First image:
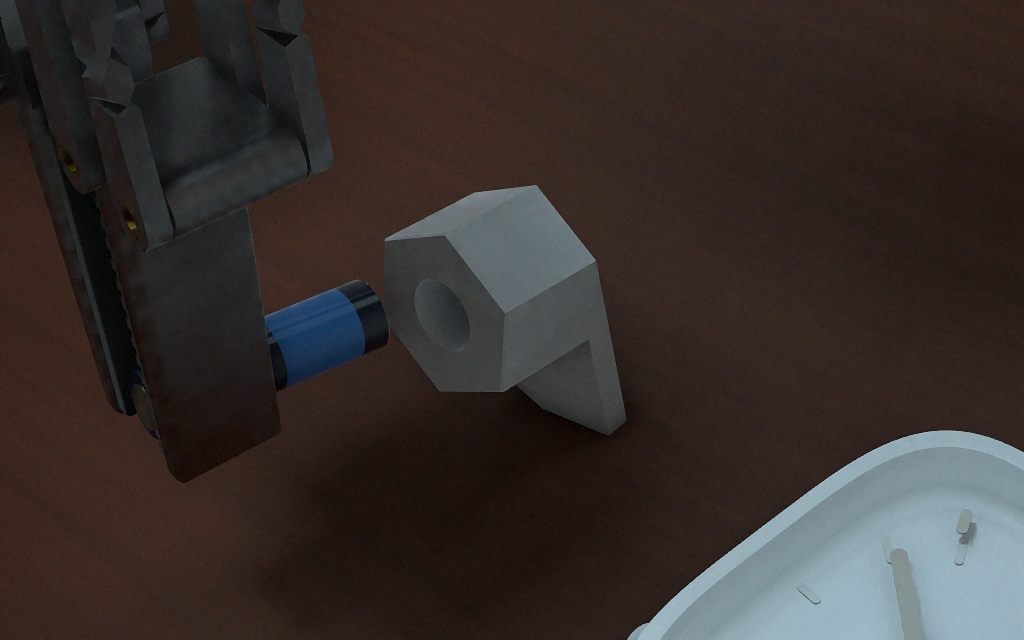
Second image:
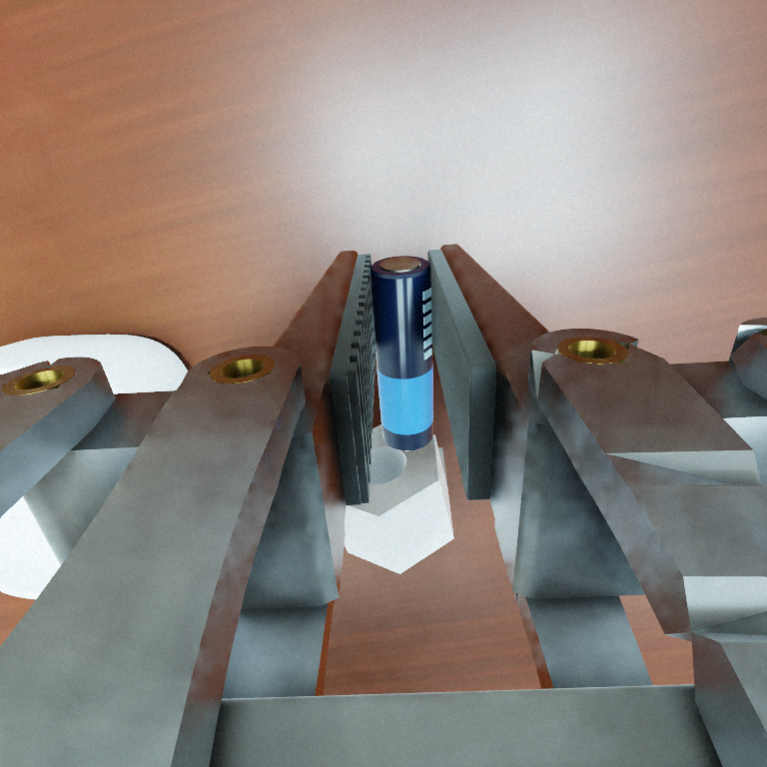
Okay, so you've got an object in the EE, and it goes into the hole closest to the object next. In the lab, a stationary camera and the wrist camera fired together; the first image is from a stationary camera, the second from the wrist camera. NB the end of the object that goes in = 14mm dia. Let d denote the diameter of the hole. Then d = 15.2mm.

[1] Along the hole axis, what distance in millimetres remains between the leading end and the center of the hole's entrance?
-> 7.9 mm
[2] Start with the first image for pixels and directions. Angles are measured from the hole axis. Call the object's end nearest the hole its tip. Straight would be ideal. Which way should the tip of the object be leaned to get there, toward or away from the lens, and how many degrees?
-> Away from the lens, 8°
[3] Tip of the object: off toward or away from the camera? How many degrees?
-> Toward, 8°
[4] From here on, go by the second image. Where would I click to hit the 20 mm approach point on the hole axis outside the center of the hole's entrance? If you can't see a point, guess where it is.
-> [363, 412]
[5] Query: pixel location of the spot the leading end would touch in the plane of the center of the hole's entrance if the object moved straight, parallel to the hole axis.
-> [413, 459]
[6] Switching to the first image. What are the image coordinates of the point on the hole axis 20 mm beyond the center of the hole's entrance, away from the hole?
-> [365, 358]
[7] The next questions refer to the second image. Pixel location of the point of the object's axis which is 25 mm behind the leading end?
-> [404, 362]
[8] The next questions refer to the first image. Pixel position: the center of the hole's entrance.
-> [441, 315]
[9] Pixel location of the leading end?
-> [377, 310]
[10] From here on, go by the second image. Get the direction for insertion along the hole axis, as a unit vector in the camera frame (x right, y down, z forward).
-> [0.23, 0.80, 0.55]
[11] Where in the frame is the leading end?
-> [408, 439]
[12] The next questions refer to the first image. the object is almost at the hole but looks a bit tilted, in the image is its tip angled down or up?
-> its tip is angled down.
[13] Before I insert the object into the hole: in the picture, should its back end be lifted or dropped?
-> Dropped
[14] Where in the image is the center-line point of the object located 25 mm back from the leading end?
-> [265, 356]
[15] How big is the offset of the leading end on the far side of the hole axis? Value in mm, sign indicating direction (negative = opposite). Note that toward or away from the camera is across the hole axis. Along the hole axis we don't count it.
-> +6.7
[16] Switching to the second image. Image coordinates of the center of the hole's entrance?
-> [380, 464]
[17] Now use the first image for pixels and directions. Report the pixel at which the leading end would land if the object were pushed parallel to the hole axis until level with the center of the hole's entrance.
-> [407, 293]
